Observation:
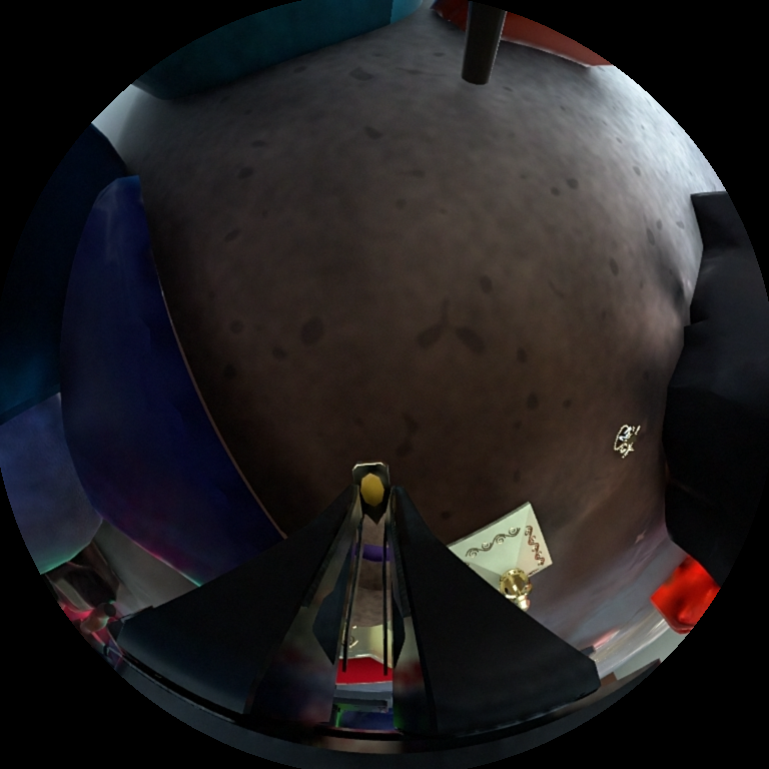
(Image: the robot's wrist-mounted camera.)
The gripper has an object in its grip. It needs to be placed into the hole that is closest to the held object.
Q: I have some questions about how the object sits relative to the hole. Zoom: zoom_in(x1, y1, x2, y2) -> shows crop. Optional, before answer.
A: zoom_in(290, 430, 520, 660)
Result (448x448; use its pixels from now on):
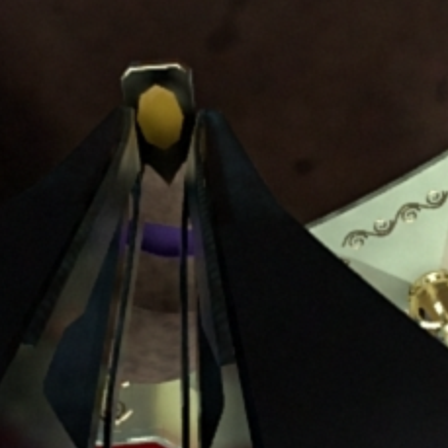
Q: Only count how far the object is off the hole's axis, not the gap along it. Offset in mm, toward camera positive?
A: 7.5 mm
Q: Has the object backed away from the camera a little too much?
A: No
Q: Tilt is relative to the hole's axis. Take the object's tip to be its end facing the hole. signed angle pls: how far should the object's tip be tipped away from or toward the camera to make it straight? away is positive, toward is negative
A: +5°
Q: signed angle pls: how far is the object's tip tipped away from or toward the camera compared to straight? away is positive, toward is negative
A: -5°
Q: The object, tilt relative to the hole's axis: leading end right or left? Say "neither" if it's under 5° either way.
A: Right
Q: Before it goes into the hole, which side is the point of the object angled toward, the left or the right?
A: It's angled toward the right.
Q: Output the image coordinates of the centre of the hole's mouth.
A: x=163, y=241
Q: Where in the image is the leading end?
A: x=169, y=183
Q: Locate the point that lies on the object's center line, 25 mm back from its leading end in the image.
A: x=154, y=62
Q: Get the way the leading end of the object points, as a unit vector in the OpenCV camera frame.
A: [0.09, 0.99, 0.08]
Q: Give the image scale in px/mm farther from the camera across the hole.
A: 3.1
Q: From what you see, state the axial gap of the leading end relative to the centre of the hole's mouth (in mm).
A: 24.5 mm
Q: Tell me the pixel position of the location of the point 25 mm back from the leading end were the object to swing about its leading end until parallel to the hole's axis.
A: x=197, y=72
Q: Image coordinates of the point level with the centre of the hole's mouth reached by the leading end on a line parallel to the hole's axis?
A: x=149, y=262
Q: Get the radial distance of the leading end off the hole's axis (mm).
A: 7.8 mm
